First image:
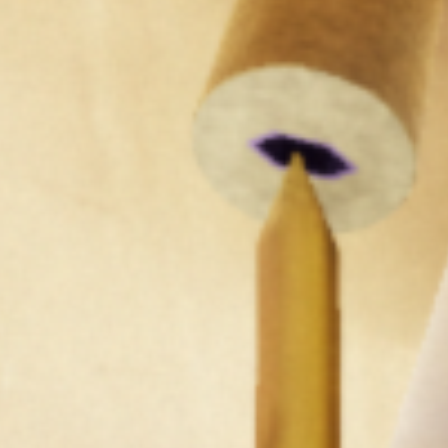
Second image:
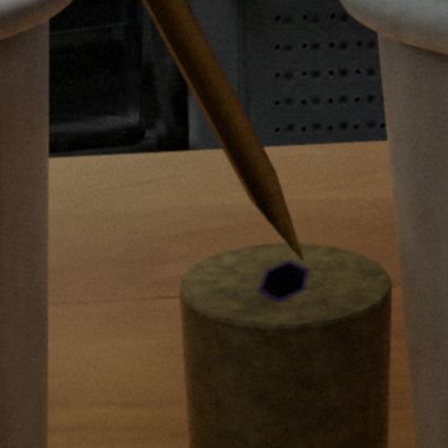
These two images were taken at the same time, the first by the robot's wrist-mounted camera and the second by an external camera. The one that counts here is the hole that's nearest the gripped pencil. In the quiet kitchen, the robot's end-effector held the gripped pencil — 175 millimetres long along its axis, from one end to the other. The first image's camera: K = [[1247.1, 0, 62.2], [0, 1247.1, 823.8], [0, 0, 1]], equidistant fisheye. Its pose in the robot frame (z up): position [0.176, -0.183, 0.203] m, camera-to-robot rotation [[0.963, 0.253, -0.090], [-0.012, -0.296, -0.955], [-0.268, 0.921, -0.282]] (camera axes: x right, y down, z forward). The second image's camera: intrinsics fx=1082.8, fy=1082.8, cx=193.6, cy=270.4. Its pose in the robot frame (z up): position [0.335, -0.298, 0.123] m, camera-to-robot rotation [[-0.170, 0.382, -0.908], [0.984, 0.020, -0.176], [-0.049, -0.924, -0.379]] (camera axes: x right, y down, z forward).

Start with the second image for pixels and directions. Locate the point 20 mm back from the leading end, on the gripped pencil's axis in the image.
[250, 161]
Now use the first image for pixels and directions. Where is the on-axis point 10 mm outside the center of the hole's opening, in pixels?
[291, 197]
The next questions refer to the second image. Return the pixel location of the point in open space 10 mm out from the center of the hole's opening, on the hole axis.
[283, 223]
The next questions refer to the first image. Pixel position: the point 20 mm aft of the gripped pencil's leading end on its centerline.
[298, 275]
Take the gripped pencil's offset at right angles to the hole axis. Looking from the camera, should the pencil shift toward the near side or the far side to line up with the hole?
Far side
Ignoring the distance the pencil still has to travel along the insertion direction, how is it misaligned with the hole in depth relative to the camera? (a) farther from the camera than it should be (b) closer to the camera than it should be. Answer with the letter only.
b
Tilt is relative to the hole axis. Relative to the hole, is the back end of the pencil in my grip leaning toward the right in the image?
Yes
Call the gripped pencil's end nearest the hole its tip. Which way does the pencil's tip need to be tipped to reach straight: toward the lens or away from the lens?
Away from the lens, by 22.3°.
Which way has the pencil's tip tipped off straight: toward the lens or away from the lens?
Toward the lens, by 22.3°.
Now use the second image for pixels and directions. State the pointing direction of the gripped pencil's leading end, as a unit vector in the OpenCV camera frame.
[0.45, 0.76, 0.47]
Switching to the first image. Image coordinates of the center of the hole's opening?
[302, 155]
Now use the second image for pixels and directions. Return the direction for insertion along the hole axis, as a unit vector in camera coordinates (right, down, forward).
[0.05, 0.92, 0.38]
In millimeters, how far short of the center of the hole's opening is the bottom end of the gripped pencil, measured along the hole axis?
3.5 mm
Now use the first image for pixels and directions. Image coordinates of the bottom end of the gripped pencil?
[296, 154]
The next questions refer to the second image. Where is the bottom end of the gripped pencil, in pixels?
[302, 259]
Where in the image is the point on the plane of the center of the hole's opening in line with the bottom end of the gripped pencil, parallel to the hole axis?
[302, 278]
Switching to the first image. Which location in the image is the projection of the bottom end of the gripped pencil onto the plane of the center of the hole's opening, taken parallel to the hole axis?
[300, 140]
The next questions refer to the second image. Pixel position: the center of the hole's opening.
[284, 280]
